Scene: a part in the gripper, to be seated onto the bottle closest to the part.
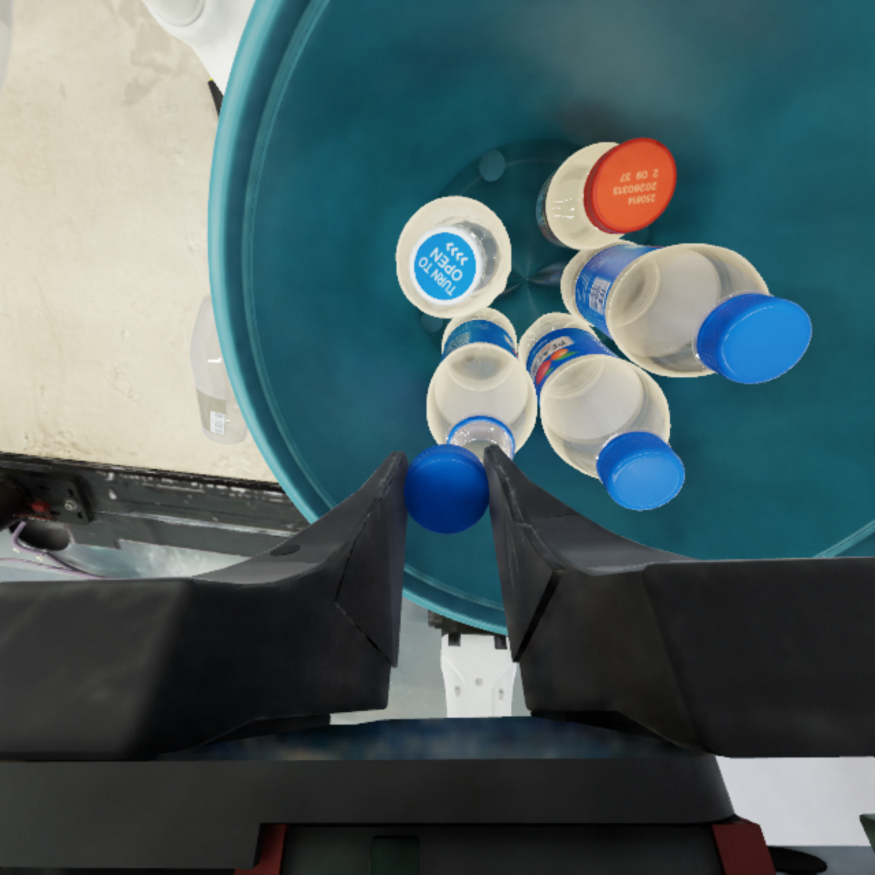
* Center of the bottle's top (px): (480, 463)
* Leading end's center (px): (446, 483)
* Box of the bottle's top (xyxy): [451, 436, 510, 487]
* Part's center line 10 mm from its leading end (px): (446, 493)
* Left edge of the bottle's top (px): (450, 461)
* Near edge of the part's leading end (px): (447, 443)
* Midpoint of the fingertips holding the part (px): (444, 443)
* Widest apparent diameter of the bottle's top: 59 px
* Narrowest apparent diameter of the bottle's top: 51 px
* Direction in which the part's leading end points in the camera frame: [0.02, -0.22, 0.98]
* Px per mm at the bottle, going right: 2.4
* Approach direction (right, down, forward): [0.09, -0.45, 0.89]
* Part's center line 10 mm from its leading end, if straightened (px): (444, 499)
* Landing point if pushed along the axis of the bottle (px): (450, 455)
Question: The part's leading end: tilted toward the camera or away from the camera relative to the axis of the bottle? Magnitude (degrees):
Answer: Away, 14°
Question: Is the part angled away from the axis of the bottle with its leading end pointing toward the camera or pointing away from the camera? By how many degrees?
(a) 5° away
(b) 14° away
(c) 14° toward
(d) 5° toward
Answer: b
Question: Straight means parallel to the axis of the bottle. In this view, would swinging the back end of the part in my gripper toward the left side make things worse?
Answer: No
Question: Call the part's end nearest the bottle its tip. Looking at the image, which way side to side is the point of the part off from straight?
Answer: Left
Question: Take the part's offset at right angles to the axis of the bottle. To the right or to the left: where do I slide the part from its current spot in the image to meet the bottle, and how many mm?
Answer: To the right, 12.9 mm
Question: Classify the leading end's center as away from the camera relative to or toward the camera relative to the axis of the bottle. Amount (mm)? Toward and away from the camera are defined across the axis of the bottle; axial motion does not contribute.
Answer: Toward, 2.8 mm
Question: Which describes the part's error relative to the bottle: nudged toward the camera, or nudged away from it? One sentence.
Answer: It's nudged toward the camera.
